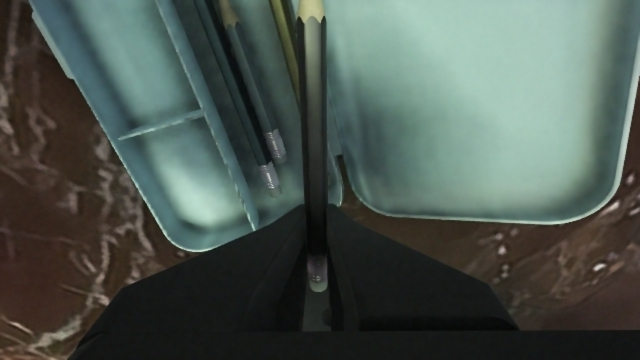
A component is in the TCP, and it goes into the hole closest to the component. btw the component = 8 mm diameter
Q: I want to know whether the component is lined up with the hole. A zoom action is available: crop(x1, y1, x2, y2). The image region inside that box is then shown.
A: crop(230, 180, 410, 360)
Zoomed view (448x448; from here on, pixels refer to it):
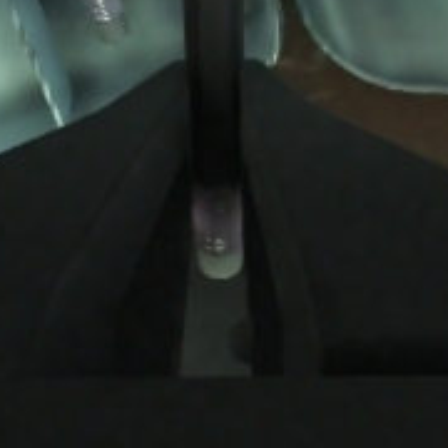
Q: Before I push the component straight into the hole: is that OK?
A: No. Swing the component's tail end 11.4° left and 3.1° away from the camera, pivoting on its leading end. Shift the component 2.2 mm right and 2.1 mm away from the camera. Then push it straight in.
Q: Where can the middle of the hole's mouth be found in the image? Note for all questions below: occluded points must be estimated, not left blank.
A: (257, 337)
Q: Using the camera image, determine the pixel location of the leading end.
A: (220, 264)
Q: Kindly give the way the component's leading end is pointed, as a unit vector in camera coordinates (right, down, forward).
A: [0.02, 0.89, 0.45]
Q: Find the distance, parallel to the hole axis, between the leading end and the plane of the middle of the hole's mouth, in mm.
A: 19.9 mm
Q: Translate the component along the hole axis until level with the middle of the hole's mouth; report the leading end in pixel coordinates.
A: (247, 351)
